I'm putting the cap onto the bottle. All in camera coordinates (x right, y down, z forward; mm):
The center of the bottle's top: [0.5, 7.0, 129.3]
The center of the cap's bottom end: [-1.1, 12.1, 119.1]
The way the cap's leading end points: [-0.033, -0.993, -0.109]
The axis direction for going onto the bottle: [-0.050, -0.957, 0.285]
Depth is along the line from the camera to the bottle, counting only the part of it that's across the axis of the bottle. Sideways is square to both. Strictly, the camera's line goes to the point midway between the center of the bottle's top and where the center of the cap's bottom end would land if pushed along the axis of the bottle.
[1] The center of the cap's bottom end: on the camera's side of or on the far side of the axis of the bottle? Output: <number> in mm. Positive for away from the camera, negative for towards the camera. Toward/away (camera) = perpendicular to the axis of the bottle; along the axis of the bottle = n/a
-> -8

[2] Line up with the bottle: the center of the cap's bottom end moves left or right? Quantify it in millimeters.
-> Right, 2 mm

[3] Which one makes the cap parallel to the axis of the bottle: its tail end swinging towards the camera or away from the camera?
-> Towards

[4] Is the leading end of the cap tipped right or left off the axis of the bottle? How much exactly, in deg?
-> Right, 0.9°
